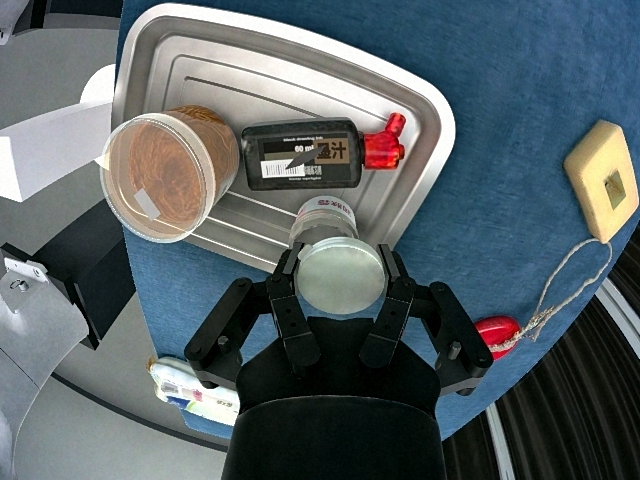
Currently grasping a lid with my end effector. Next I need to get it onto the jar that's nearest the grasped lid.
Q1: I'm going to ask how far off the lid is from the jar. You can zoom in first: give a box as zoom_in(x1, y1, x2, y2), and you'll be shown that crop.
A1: zoom_in(280, 140, 450, 310)
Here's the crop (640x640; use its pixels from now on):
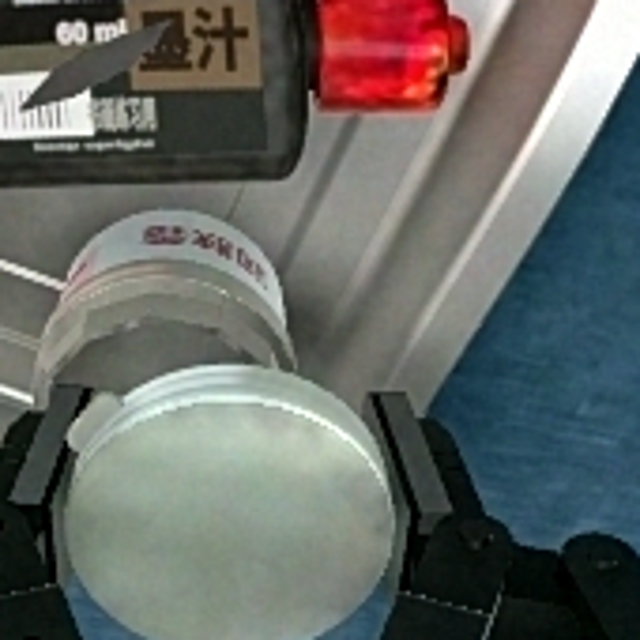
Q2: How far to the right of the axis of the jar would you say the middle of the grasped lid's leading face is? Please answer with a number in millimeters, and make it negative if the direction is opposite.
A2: 13
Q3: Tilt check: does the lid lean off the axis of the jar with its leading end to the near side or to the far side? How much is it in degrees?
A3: Far side, 1 deg
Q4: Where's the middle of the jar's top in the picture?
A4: [160, 430]
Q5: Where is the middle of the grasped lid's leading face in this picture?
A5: [229, 500]
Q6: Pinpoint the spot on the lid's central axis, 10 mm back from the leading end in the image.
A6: [229, 538]
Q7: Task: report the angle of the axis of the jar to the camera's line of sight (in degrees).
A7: 35 deg
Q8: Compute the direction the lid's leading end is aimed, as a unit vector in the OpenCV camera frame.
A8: [0.07, -0.50, 0.86]
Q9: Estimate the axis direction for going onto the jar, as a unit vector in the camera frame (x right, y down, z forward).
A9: [0.06, -0.52, 0.85]
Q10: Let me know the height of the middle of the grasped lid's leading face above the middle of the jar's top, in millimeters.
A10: 18 mm
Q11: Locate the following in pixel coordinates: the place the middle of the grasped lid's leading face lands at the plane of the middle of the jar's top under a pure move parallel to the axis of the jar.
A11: [230, 438]
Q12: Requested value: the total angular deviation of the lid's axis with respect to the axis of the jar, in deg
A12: 1 deg
